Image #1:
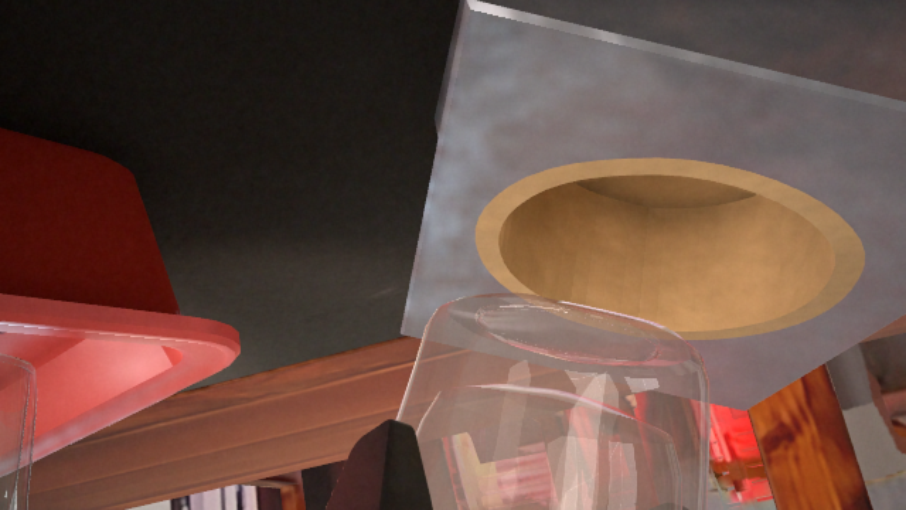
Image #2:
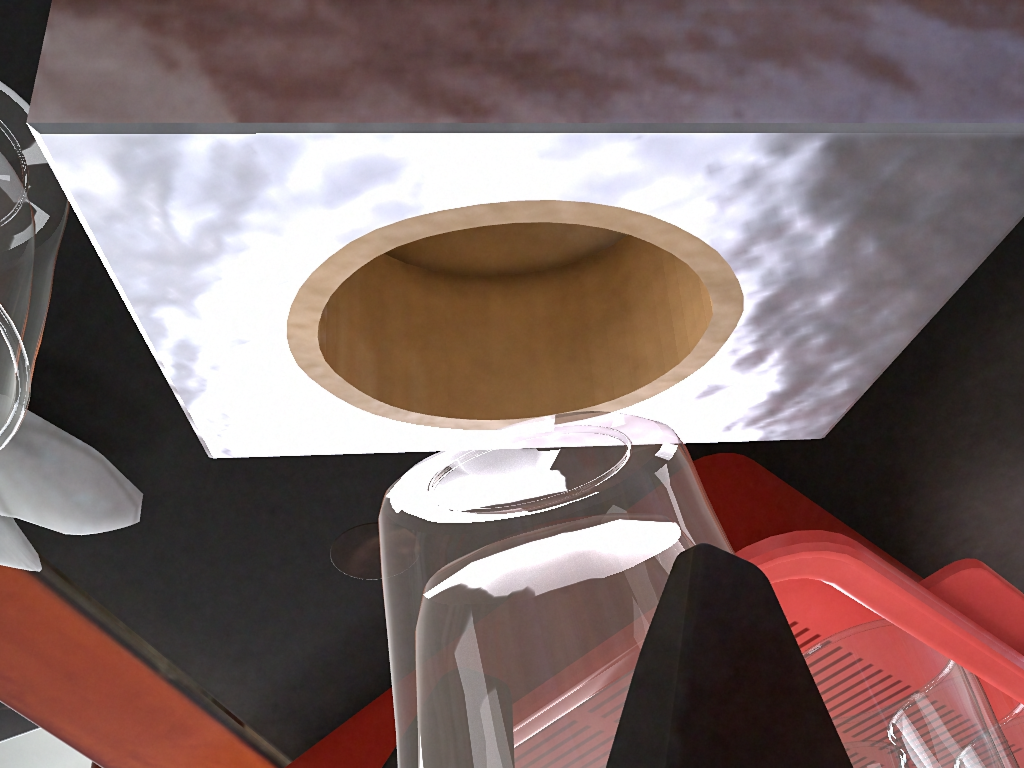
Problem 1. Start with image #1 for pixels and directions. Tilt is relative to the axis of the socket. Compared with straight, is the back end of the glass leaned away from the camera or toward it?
Away from the camera

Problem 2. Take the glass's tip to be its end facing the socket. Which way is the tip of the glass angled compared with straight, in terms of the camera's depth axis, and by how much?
Toward the camera, 8°

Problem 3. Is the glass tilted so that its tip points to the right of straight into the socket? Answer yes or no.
yes

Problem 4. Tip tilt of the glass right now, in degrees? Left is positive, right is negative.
-3°

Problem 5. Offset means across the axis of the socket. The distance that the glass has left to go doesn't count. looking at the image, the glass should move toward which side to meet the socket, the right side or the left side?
the right side

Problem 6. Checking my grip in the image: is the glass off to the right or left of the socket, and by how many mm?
Left, 13.4 mm

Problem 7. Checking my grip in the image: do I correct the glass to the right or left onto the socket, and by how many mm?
Right, 13.4 mm
